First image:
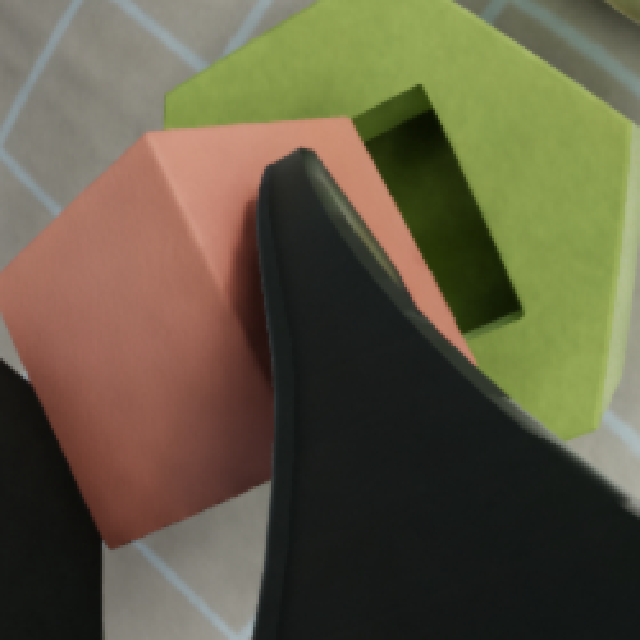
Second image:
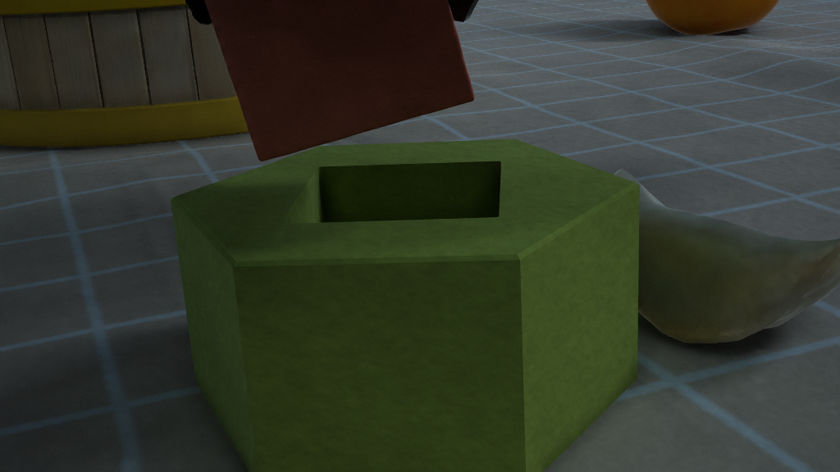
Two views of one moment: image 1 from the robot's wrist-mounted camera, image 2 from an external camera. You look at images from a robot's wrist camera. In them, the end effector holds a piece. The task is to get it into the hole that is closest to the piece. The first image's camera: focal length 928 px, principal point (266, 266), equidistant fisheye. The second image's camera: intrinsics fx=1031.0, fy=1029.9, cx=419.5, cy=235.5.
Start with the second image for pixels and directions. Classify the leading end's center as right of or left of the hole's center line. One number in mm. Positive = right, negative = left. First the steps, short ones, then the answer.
Leading end at (372, 114), hole at (399, 189)
Gap along the axis ≈ 14.5 mm
Pushed straight in, it lands at (378, 197)
Its miss has a component of 22.1 px left
Scale that way ≈ 5.71 px/mm
Offset = 22.1 / 5.71 = 3.9 mm
Final answer: -3.9

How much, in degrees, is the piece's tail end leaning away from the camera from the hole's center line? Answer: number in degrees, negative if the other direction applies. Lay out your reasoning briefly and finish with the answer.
If it were straight, the piece would be seen about 78° from end-on
It's seen about 82° from end-on
Its tail end leans 82 - 78 = 4° away from the camera, so its leading end points towards the camera
Final answer: 4

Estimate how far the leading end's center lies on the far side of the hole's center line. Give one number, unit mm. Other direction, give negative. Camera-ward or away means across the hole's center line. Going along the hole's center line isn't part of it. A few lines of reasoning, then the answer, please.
The second image: leading end at (372, 114), hole at (399, 189)
The first image: leading end at (318, 298), hole at (365, 248)
Let g be the gap along the axis, d the offset away from the second image's camera, and s the offset to the right in the second image
s ≈ -3.9 mm
In the second image it looks 12.9 mm out along the axis: 0.96 g + 0.27 d = 12.9
In the first image it looks 5.0 mm across the axis (down is positive): -0.95 d - 0.33 s = 5.0
Solving: g = 14.5 mm, d = -3.9 mm
Final answer: -3.9

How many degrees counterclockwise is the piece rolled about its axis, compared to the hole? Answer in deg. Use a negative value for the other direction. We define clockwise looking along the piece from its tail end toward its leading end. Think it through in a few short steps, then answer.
Across its leading end, its midline runs from (274, 142) to (471, 86)
Matched to the hole, that would run from (276, 140) to (471, 87)
So it's rolled about 5° counterclockwise
Final answer: 5

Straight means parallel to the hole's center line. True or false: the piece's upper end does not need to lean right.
false

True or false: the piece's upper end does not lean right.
true
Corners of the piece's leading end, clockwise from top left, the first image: (183, 241), (349, 113), (482, 367), (289, 459)
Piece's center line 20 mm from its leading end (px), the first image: (215, 331)
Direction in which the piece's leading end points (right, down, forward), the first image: [0.63, -0.17, 0.76]
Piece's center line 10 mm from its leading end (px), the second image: (354, 57)
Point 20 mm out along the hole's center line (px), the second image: (392, 77)
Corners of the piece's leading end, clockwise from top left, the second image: (287, 124), (466, 72), (476, 102), (258, 164)
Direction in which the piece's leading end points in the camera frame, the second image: [0.28, 0.92, 0.27]
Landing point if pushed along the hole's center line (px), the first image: (358, 285)

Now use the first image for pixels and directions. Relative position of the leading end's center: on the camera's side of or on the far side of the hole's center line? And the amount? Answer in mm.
2.6 mm to the far side

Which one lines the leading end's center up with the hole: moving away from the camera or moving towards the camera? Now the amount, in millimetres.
2.6 mm towards
